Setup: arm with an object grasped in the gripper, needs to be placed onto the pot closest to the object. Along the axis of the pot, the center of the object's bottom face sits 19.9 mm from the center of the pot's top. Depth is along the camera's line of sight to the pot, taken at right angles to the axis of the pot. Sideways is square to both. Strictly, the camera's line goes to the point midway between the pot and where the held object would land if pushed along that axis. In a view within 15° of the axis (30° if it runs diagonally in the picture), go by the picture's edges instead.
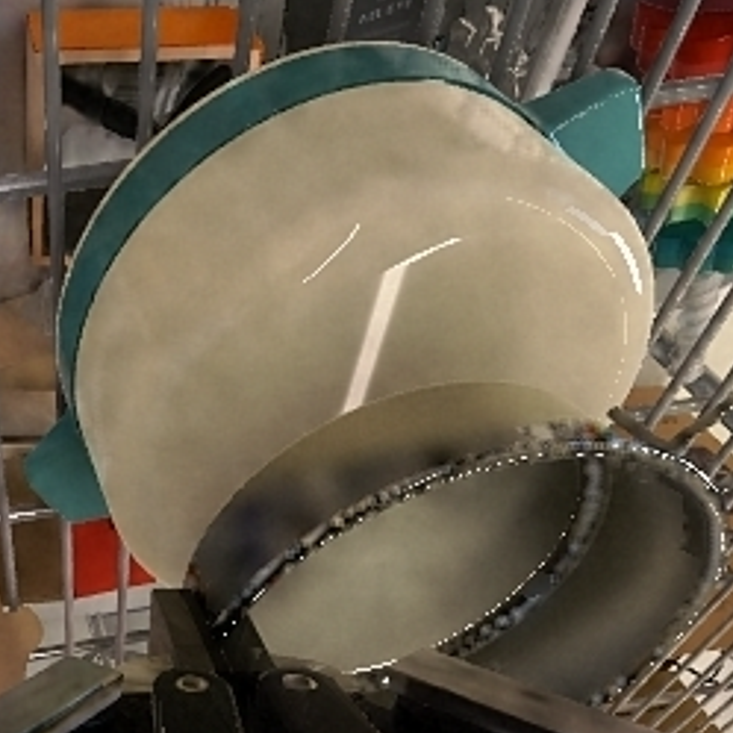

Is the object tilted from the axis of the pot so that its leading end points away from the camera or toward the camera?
away
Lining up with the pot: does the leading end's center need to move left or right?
right
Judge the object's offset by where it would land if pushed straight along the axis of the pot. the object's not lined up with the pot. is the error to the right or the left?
to the left
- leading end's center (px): [380, 555]
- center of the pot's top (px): [381, 465]
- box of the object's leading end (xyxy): [181, 375, 594, 682]
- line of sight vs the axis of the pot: 52°
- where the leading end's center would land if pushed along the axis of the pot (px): [343, 491]
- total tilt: 5°
